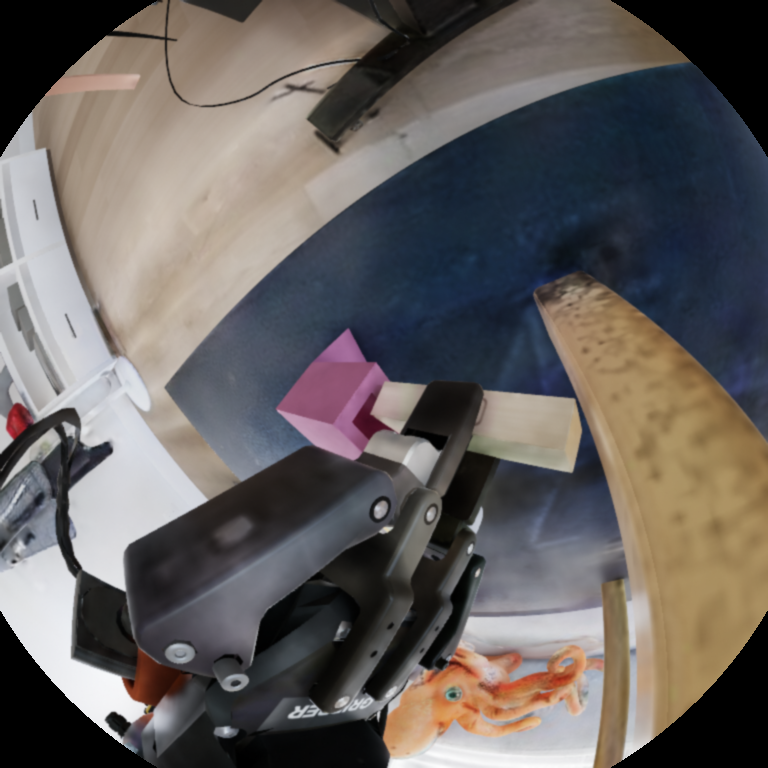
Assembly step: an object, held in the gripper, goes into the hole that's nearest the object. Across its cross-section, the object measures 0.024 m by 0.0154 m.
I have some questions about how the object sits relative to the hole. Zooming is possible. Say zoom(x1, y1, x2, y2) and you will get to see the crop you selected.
zoom(320, 250, 680, 610)
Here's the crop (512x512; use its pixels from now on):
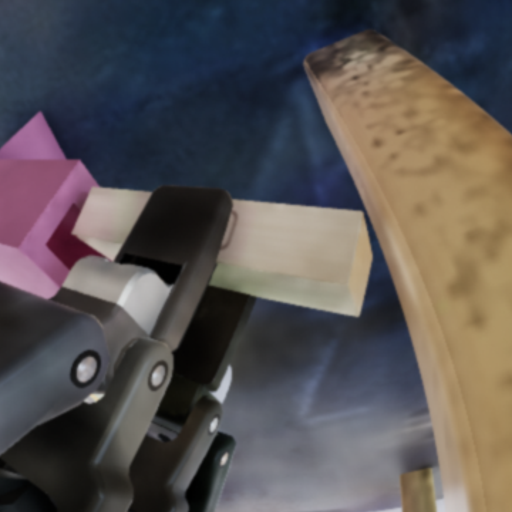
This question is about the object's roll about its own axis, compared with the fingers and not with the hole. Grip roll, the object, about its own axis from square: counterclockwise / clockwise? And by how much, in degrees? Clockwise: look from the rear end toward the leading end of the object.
12 degrees counterclockwise
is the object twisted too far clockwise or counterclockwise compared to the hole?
counterclockwise
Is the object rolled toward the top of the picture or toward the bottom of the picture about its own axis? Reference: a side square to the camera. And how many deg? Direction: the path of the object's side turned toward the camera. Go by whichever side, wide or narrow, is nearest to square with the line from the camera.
19 degrees up
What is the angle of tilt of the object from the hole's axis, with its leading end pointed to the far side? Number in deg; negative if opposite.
1
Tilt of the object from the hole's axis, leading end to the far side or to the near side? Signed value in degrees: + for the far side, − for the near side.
1
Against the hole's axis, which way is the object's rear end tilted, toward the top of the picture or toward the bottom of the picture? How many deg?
1 degree down
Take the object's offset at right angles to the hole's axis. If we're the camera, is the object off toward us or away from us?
away from us
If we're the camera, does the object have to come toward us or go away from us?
toward us
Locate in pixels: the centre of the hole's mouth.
[81, 247]
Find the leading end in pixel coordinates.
[105, 227]
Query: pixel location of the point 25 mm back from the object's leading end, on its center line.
[172, 239]
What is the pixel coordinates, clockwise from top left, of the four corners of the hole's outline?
[73, 202], [112, 250], [88, 290], [45, 244]
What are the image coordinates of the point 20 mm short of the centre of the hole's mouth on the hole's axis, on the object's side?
[131, 257]
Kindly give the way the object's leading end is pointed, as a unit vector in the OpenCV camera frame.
[-0.69, -0.07, 0.72]
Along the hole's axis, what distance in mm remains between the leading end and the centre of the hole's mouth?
6.0 mm
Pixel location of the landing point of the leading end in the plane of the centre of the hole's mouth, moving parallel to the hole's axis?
[91, 225]
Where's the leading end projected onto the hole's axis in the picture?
[95, 250]
